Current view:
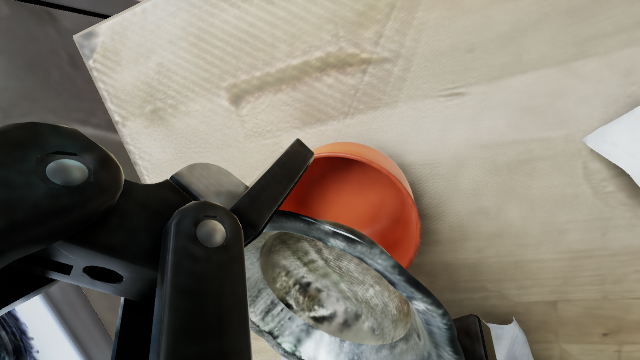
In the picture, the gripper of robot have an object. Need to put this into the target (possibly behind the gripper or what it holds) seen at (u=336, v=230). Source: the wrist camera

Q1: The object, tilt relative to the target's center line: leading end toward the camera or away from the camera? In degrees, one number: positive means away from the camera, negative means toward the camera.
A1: -15
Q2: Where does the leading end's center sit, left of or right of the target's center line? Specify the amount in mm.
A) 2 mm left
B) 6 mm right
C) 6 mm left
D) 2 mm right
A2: B
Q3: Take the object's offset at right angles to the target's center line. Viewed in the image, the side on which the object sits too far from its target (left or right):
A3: Right
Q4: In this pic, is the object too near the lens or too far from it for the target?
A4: Too far
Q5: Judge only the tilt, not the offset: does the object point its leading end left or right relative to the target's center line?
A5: right
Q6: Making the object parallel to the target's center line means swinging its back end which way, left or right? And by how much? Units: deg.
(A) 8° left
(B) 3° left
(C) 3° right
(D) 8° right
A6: D
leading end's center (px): (342,259)
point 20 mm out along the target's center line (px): (326,256)
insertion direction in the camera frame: [0.24, -0.34, 0.91]
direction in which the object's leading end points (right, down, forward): [0.41, -0.51, 0.75]
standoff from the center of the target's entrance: 14 mm
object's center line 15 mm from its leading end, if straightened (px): (335,283)
